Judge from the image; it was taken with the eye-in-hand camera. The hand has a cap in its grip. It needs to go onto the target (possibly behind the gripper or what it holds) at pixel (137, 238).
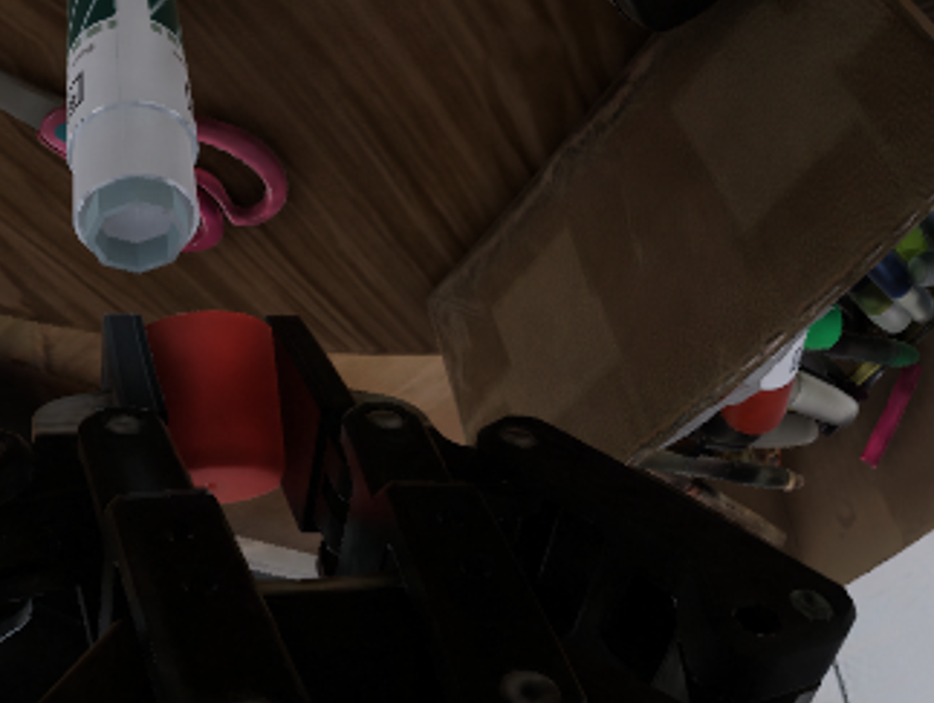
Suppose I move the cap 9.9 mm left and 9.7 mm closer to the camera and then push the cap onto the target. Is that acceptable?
Not yet. Swing the cap's back end 13° closer to the camera, pivoting on its leading end. Then make that move, and slide it straight on.

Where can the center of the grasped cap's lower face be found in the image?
(201, 343)

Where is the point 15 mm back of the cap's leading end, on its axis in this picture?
(207, 422)

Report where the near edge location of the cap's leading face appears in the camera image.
(200, 310)

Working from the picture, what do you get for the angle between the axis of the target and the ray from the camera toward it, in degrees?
46

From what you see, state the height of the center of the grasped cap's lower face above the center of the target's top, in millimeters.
17.7

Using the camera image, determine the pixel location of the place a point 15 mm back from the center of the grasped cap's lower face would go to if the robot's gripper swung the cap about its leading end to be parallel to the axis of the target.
(207, 413)

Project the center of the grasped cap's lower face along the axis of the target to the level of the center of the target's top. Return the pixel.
(193, 269)

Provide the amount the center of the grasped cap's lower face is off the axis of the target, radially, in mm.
13.9
